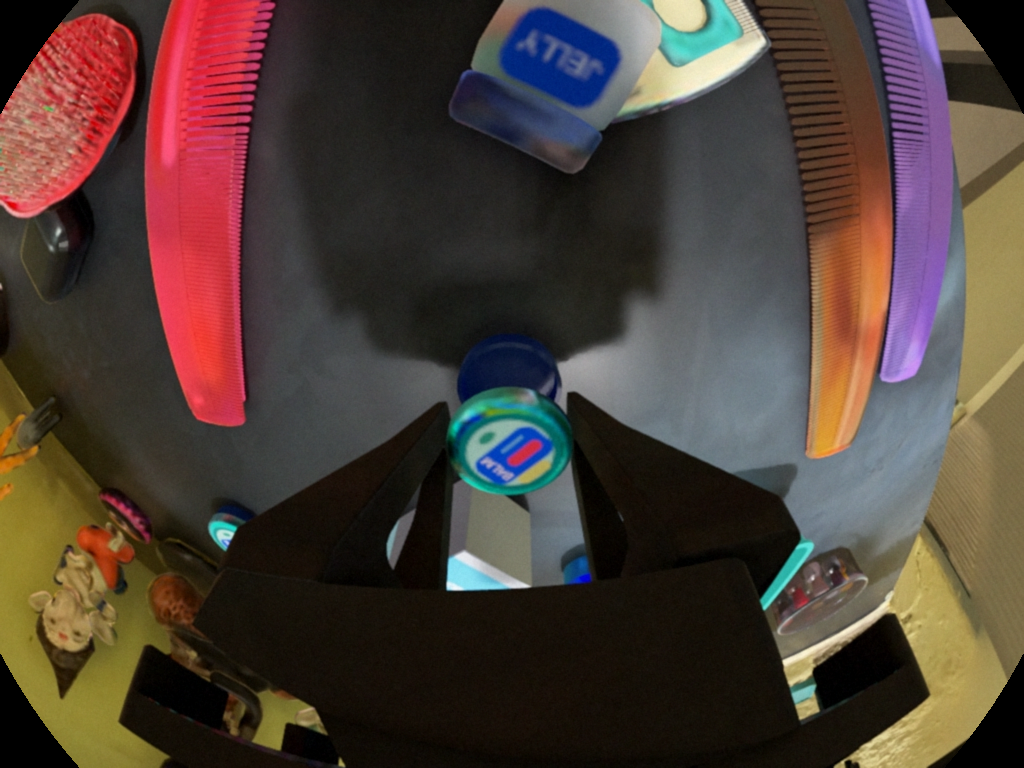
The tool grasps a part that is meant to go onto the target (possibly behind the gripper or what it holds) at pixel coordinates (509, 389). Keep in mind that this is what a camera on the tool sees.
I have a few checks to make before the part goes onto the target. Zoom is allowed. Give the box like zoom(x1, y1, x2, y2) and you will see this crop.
zoom(380, 300, 630, 550)
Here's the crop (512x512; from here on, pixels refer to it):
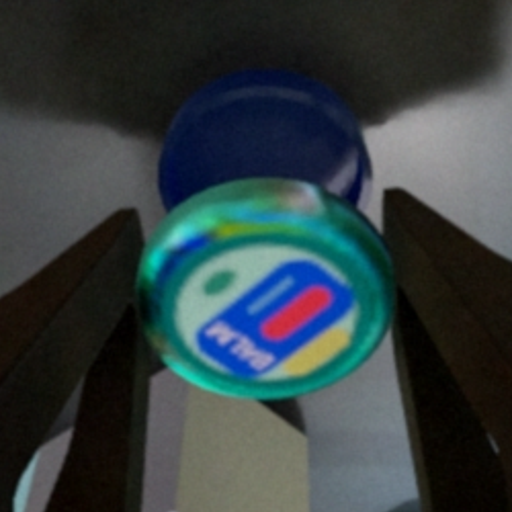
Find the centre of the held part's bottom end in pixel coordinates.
(266, 285)
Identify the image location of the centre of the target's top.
(264, 183)
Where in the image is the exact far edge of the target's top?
(262, 268)
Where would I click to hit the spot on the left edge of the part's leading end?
(139, 283)
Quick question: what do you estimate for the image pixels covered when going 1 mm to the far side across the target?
5.2
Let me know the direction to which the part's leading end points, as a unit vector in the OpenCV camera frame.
[-0.02, -0.53, 0.85]
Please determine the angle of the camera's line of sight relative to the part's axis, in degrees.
40 degrees
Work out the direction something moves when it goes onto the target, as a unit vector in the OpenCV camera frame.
[0.01, -0.54, 0.84]
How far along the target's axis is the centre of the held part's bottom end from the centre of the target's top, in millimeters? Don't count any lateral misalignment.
20.2 mm
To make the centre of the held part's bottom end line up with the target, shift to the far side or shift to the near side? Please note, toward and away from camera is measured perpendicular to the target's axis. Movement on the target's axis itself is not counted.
Near side
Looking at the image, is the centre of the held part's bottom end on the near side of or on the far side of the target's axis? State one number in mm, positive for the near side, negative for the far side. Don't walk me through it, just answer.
-4.1
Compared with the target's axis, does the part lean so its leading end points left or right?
Left
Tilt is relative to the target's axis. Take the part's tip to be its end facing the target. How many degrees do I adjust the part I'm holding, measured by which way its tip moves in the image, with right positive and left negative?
2°
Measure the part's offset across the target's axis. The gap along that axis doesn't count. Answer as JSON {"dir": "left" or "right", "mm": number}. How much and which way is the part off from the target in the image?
{"dir": "right", "mm": 0.6}
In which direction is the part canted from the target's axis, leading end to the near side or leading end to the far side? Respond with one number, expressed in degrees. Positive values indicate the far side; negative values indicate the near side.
+1
